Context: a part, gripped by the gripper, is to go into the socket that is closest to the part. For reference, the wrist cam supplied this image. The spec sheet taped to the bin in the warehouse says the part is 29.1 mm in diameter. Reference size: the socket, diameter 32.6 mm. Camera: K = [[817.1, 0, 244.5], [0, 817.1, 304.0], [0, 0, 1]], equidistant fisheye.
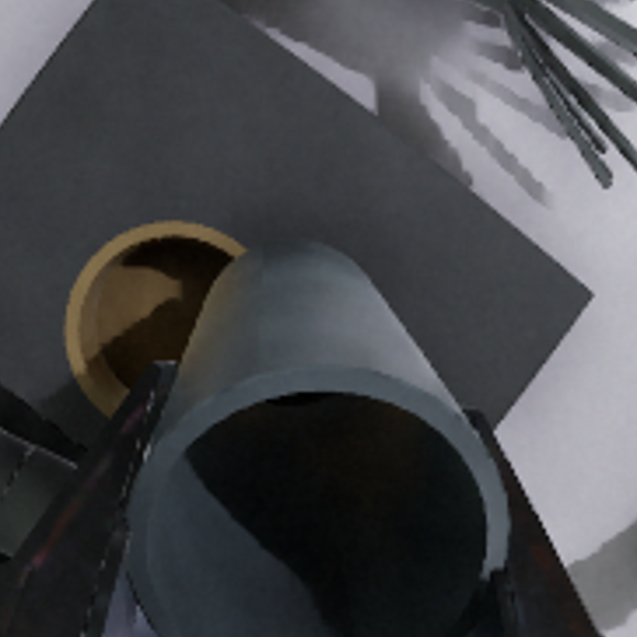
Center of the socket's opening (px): [173, 333]
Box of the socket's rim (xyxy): [78, 236, 269, 427]
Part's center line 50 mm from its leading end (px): [306, 443]
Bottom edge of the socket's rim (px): [174, 427]
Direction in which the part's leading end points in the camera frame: [0.03, -0.20, 0.98]
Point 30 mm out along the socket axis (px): [150, 360]
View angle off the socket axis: 9 deg

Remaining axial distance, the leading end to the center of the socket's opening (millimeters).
Unclear when looking along the axis: about 0 to 11 mm. A look from the side would help.
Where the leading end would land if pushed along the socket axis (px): [290, 324]

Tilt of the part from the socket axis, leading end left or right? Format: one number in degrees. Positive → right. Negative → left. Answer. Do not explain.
1

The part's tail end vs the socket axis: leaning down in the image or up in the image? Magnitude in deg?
Down, 6 deg

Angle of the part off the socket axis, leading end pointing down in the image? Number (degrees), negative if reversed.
-6

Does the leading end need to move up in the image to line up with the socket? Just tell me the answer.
No

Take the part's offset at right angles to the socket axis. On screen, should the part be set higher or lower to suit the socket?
lower
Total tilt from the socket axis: 7 deg
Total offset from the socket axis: 20 mm
